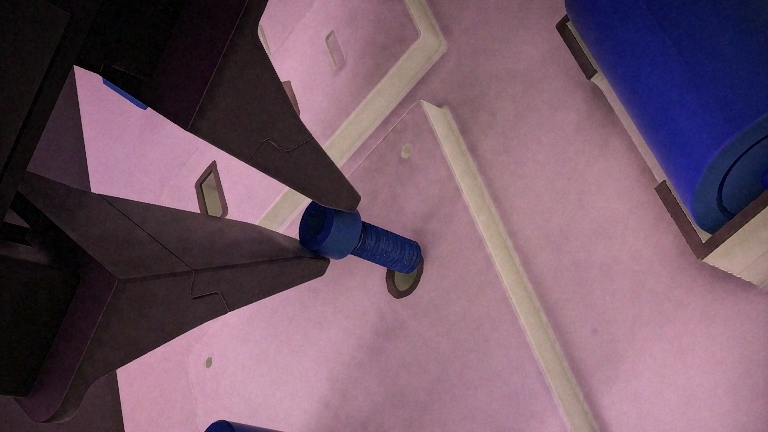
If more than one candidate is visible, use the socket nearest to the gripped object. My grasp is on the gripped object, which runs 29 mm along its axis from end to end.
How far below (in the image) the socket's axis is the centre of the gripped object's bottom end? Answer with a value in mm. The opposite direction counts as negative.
-3.8

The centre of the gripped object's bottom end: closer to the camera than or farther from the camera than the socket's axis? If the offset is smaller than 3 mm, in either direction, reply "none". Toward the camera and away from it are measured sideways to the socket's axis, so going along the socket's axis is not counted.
none
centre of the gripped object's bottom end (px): (409, 257)
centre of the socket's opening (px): (404, 272)
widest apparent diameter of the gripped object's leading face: 35 px
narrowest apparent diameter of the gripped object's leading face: 22 px
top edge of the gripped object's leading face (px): (415, 240)
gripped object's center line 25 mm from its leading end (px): (327, 229)
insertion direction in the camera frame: [0.74, 0.27, 0.62]
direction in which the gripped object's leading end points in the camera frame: [0.74, 0.28, 0.61]
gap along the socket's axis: 1.0 mm
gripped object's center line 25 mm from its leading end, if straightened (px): (327, 229)
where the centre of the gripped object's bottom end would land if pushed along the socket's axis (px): (412, 258)
